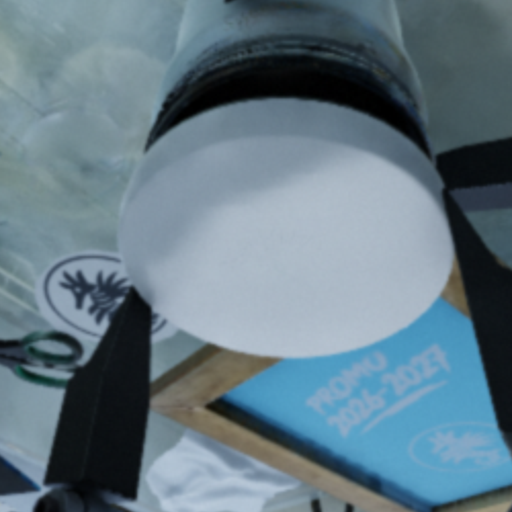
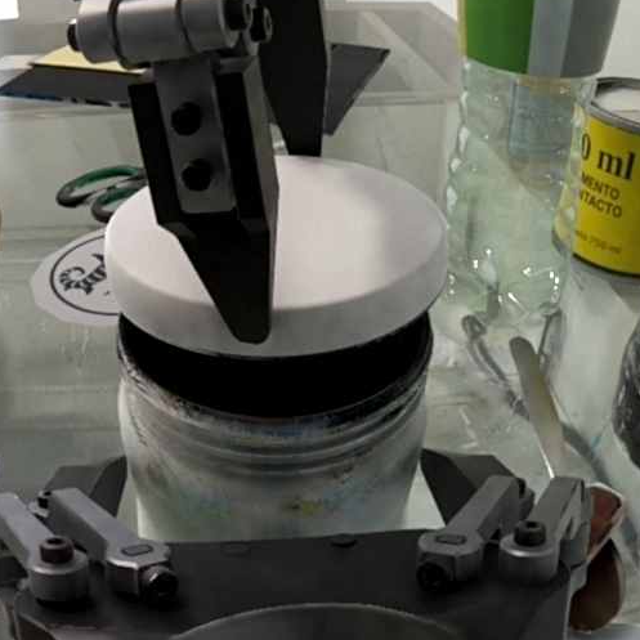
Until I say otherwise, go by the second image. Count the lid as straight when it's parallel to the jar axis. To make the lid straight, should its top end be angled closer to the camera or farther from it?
It should be angled closer to the camera.
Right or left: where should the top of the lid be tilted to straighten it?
right
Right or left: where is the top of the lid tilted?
left
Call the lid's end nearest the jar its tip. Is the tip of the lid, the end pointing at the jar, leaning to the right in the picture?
Yes
